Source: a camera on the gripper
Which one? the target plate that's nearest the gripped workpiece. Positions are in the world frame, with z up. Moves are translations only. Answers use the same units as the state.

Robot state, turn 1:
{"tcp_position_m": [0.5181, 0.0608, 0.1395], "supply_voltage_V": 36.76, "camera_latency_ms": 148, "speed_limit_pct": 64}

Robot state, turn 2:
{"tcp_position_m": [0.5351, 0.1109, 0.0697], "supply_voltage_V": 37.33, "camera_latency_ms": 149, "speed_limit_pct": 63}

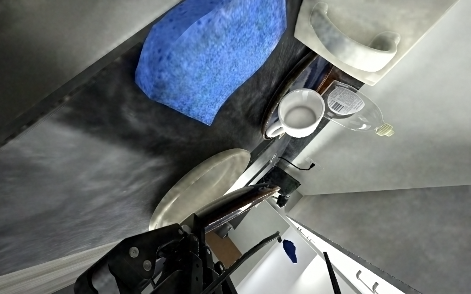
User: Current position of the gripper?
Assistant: [0.5351, 0.1109, 0.0697]
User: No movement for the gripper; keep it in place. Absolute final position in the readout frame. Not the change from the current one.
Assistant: [0.5351, 0.1109, 0.0697]
